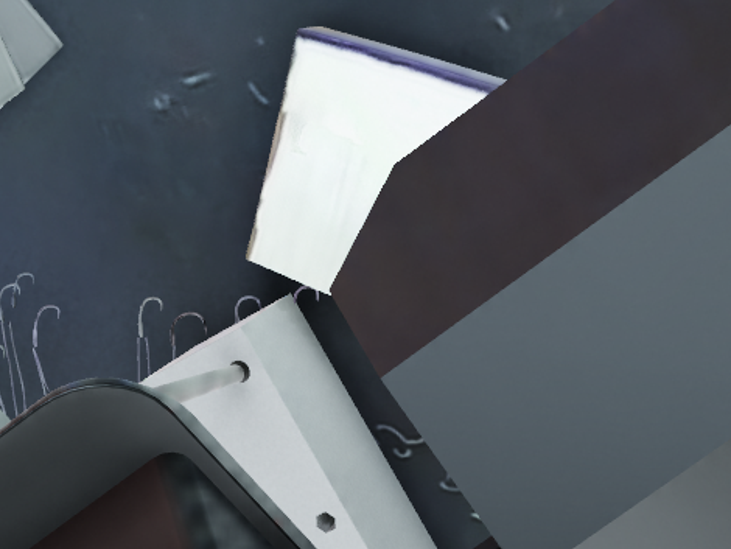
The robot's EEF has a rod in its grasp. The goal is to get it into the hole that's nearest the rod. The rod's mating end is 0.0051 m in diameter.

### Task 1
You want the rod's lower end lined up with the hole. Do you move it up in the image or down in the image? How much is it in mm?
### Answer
0 mm
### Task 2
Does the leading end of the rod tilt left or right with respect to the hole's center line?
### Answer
Left
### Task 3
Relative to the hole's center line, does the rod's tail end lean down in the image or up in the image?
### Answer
Up
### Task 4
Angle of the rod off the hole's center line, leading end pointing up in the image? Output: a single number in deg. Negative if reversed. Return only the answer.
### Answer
-13
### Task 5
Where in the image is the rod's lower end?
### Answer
[235, 373]
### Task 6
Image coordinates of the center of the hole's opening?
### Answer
[239, 371]
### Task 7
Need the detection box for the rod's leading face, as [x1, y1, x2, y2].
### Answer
[226, 364, 244, 383]
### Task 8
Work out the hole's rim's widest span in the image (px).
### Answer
23 px
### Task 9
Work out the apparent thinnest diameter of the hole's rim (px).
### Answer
21 px
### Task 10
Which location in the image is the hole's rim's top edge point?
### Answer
[239, 360]
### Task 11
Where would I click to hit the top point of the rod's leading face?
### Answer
[235, 364]
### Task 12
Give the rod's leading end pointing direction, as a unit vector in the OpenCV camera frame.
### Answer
[0.15, 0.03, 0.99]
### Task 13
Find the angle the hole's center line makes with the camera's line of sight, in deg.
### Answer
26°
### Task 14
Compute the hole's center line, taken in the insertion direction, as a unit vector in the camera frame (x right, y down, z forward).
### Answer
[0.36, -0.19, 0.91]
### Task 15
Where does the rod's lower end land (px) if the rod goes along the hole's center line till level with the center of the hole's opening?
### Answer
[238, 371]
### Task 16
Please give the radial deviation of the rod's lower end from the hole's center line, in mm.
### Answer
0 mm
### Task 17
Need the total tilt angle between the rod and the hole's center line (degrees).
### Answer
18°
